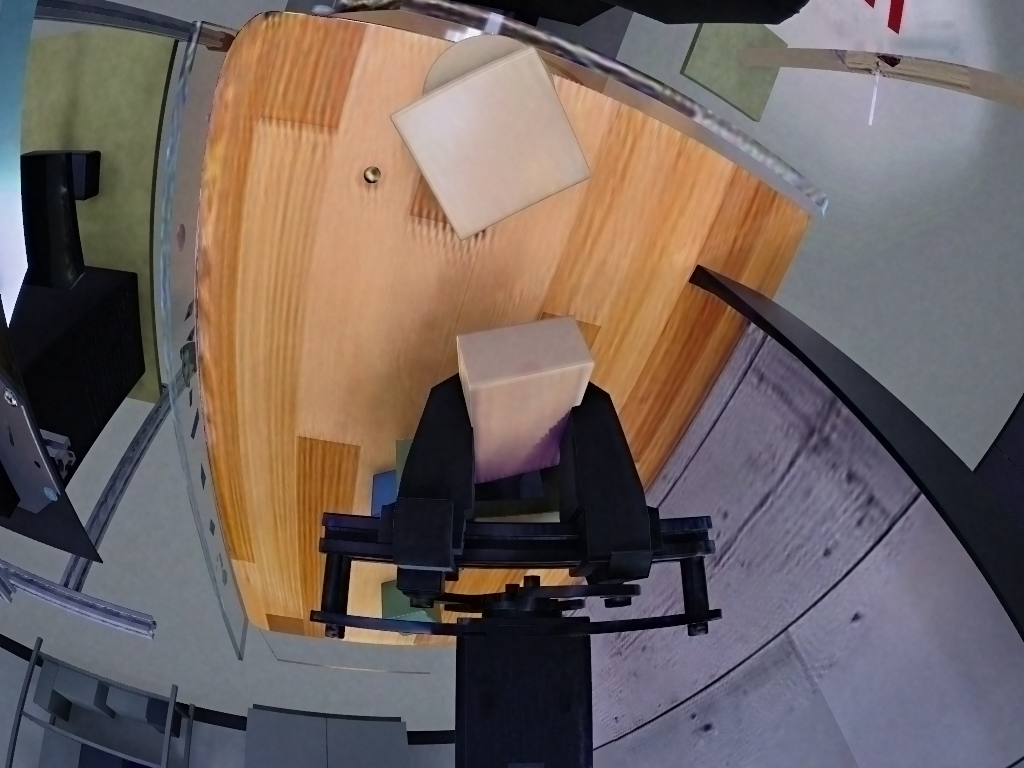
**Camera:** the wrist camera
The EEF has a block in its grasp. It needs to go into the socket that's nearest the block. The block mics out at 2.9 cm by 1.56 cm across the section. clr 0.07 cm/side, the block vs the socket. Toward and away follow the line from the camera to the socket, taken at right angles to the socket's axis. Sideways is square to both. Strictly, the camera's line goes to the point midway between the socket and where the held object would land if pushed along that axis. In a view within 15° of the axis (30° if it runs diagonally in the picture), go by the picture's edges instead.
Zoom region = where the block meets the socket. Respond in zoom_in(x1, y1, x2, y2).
zoom_in(390, 340, 630, 580)
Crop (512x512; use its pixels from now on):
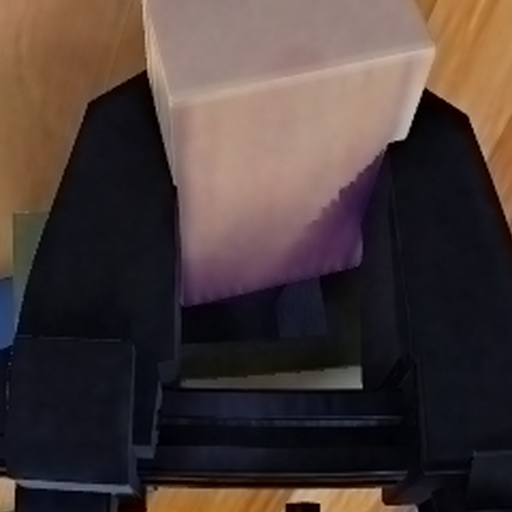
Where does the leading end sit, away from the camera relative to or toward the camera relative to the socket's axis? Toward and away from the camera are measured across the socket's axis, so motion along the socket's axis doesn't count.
Away
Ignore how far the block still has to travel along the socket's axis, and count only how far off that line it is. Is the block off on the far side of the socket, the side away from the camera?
Yes
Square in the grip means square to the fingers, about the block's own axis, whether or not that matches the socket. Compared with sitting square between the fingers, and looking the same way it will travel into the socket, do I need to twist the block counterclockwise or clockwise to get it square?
clockwise
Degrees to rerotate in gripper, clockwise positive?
+15.1°
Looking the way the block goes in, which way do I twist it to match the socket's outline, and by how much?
Clockwise, 8.0°
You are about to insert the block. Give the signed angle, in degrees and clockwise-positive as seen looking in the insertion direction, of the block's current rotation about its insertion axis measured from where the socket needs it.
-8.0°
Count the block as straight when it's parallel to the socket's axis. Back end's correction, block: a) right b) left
a
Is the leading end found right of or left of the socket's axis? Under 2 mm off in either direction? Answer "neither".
neither
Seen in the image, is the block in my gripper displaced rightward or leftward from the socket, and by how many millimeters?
Rightward, 1.0 mm
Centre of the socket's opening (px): [230, 291]
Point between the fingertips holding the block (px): [277, 121]
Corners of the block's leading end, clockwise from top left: [160, 222], [331, 184], [360, 268], [182, 310]
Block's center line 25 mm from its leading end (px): [268, 172]
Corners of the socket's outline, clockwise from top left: [134, 246], [313, 238], [327, 334], [141, 346]
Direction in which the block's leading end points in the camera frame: [-0.05, 0.54, 0.84]
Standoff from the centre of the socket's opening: 7.1 mm
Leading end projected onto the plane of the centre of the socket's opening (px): [252, 260]
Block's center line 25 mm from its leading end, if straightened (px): [291, 180]
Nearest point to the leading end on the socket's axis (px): [237, 277]
